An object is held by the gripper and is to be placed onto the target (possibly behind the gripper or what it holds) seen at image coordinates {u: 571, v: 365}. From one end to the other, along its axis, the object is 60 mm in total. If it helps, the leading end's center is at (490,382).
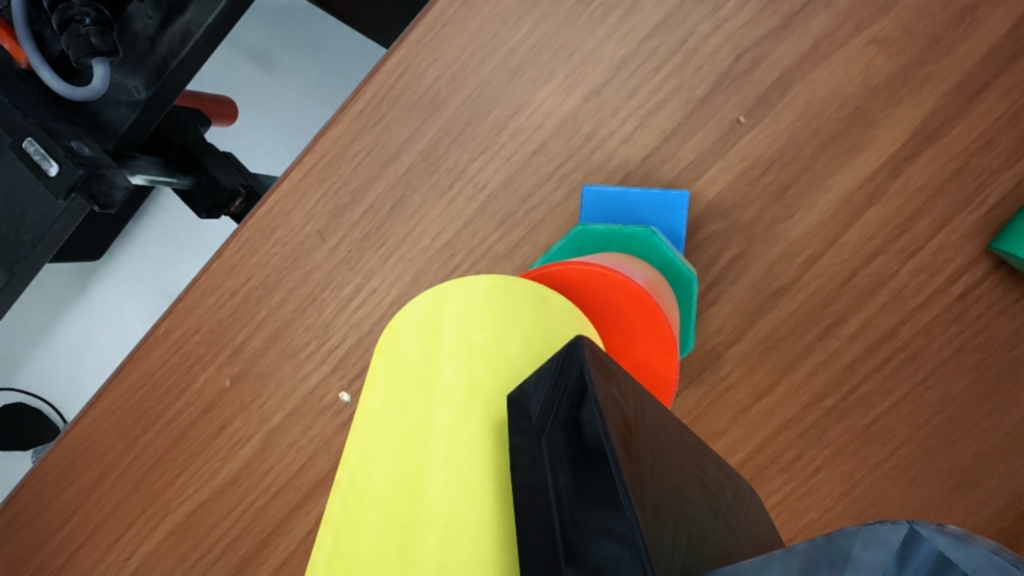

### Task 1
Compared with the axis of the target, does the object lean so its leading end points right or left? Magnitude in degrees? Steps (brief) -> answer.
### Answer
Leading end at (490,382)
30 mm back along its center line: (493,550)
If it were straight, that would be at (405,448)
The difference has a component of 79.0 px right
At about 11.0 px/mm, that's 79.0 / 11.0 = 7.2 mm
Its rear end leans asin(7.2 / 30) = 14° that way, so its leading end points left
Answer: Left, 14°

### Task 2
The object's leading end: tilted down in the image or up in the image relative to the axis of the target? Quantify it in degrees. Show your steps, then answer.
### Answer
Leading end at (490,382)
30 mm back along its center line: (493,550)
If it were straight, that would be at (405,448)
The difference has a component of 106.0 px down in the image
At about 11.19 px/mm, that's 106.0 / 11.19 = 9.5 mm
Its rear end leans asin(9.5 / 30) = 18° that way, so its leading end points up in the image
Answer: Up, 18°

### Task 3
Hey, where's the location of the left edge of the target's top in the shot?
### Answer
(469,361)

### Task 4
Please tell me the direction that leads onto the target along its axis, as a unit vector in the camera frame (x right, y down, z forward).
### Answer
[0.22, -0.06, 0.97]

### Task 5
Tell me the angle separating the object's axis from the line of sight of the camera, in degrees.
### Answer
29°

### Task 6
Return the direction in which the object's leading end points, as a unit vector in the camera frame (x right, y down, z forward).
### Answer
[-0.04, -0.38, 0.93]

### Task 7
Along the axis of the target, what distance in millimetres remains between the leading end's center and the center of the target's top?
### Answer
Can't tell exactly from nearly end-on: probably 10 to 22 mm. A look from the side would help.

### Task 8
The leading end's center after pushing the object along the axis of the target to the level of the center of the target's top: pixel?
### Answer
(514,363)
